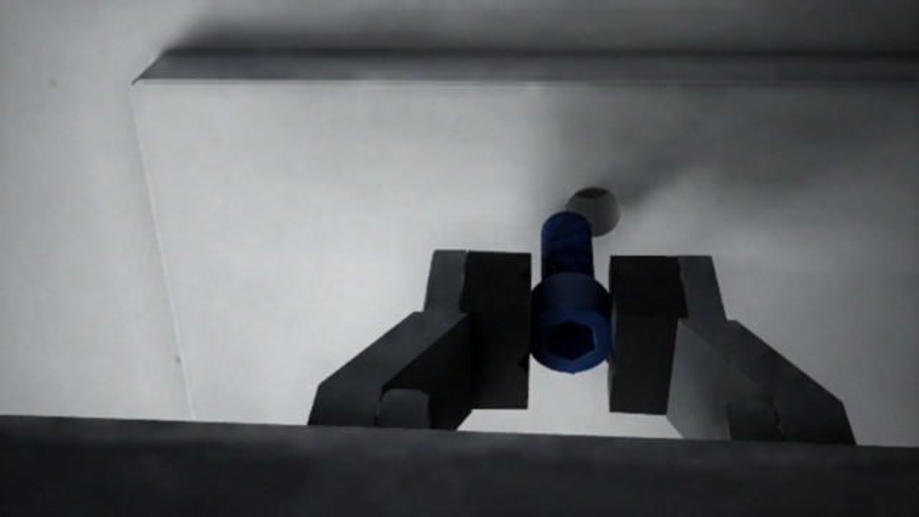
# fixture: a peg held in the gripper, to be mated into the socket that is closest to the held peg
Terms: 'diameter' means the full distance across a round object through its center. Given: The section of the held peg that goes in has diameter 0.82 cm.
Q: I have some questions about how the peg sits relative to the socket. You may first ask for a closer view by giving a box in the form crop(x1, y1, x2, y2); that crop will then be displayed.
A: crop(460, 180, 650, 370)
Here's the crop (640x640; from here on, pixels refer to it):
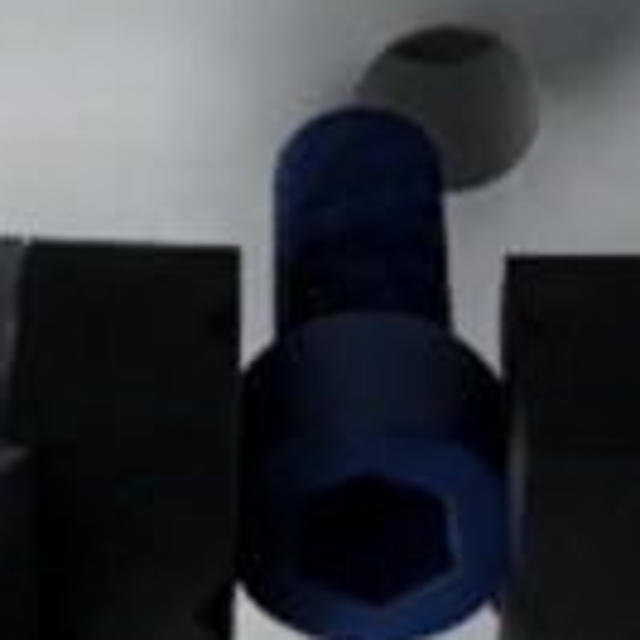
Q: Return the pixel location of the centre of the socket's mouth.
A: (448, 111)
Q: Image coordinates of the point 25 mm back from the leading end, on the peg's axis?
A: (369, 490)
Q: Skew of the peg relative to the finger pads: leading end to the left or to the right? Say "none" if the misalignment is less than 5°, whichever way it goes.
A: none
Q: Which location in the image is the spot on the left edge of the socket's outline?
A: (355, 116)
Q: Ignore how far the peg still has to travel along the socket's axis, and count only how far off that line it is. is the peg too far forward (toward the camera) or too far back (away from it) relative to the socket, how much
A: too far back, 2 mm
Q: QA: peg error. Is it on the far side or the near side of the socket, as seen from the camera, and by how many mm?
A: Far side, 2 mm
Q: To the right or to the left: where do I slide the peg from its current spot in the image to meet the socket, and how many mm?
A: To the right, 5 mm
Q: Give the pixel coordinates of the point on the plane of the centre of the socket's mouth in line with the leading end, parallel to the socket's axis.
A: (356, 160)
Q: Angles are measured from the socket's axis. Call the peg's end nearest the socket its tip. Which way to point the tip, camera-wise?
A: Away from the camera.
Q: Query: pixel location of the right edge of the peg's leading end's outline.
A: (441, 165)
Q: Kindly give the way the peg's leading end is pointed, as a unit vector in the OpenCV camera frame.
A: [0.06, -0.58, 0.81]
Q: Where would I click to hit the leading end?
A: (356, 170)
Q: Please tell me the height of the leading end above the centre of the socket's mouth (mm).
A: 1 mm
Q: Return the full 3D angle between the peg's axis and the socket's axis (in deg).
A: 5.9°
